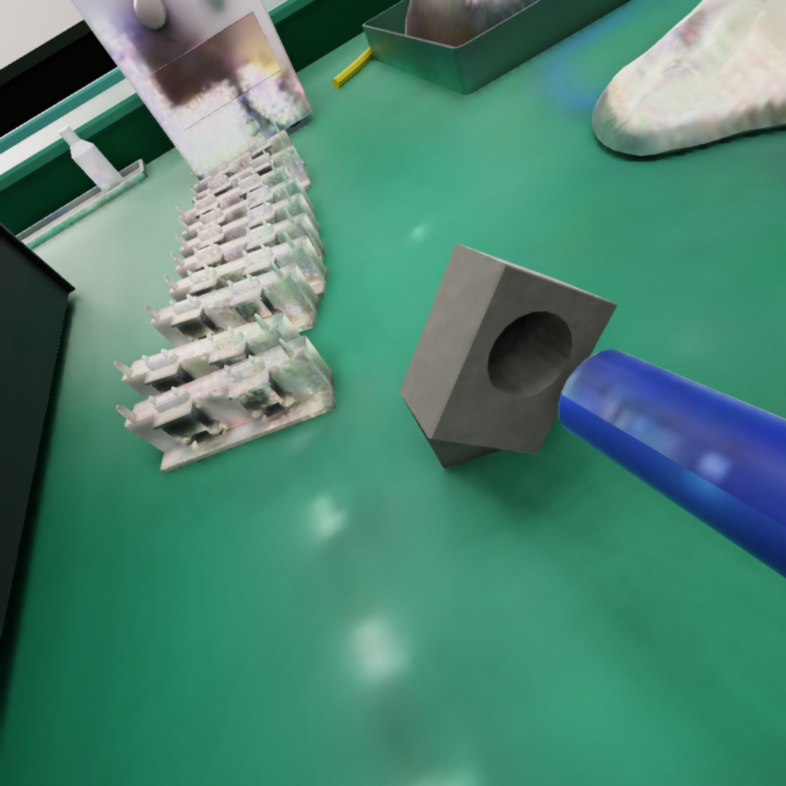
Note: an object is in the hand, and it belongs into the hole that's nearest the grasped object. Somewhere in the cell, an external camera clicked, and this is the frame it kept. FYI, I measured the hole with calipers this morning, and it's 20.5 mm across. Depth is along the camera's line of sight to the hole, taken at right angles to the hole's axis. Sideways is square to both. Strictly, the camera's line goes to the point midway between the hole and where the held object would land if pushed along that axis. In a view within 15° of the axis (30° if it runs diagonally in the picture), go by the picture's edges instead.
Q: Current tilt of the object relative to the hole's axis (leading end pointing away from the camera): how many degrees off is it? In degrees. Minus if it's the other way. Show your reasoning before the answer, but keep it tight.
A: If it were straight, the object would be seen about 49° from end-on
It's seen about 60° from end-on
Its rear end leans 60 - 49 = 11° away from the camera, so its leading end points toward the camera
Answer: -11

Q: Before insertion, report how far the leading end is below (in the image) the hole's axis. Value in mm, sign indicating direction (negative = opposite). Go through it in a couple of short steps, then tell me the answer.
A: Leading end at (588, 389), hole at (530, 356)
Gap along the axis ≈ 19.4 mm
Pushed straight in, it lands at (529, 348)
Its miss has a component of 6.1 px up in the image
Scale that way ≈ 4.74 px/mm
Offset = 6.1 / 4.74 = 1.3 mm
Answer: -1.3
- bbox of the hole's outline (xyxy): [487, 311, 571, 398]
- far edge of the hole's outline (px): (558, 376)
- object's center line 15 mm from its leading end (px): (667, 432)
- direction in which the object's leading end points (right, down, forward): [-0.47, -0.44, 0.76]
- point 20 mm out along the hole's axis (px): (590, 400)
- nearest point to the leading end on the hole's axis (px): (588, 398)
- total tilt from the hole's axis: 12°
